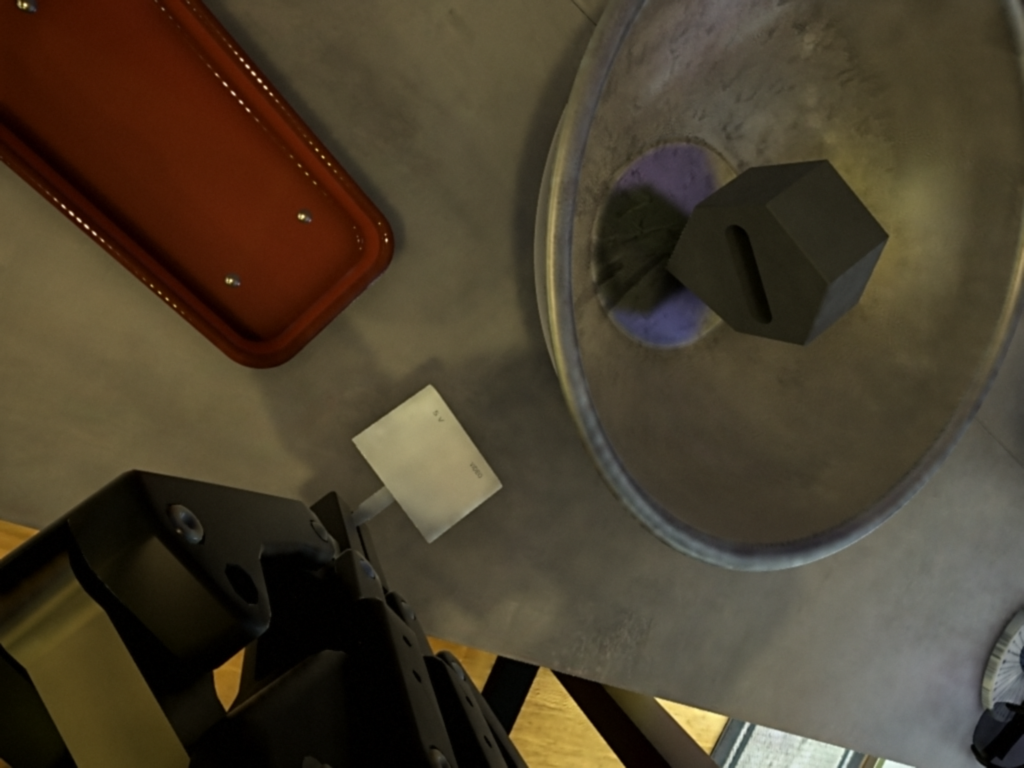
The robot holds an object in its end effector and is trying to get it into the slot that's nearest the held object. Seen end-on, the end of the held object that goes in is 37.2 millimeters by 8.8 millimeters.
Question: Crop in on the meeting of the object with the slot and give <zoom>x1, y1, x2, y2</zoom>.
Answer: <zoom>360, 50, 920, 610</zoom>
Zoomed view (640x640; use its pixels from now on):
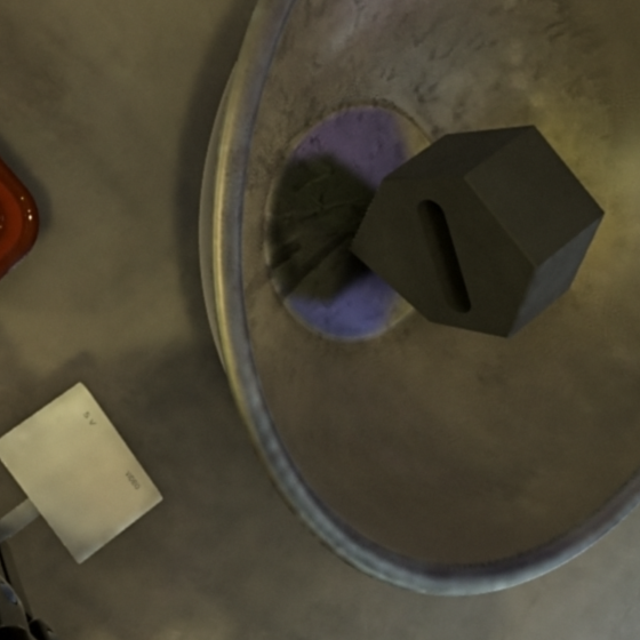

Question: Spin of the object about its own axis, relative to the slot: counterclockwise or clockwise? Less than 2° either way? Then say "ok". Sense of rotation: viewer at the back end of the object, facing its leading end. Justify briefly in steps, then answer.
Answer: Across its leading end, its midline runs from [80, 382] to [161, 498]
Matched to the slot, that would run from [85, 384] to [155, 493]
So it's rolled about 16° counterclockwise
Answer: counterclockwise

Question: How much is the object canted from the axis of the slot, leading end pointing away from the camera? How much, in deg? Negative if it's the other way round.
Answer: -1
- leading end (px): [121, 441]
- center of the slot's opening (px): [444, 258]
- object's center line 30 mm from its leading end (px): [23, 514]
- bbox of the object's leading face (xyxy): [80, 382, 162, 498]
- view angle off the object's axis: 84°
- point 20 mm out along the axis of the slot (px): [396, 295]
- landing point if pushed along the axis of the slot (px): [418, 223]
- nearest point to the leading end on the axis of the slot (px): [151, 482]
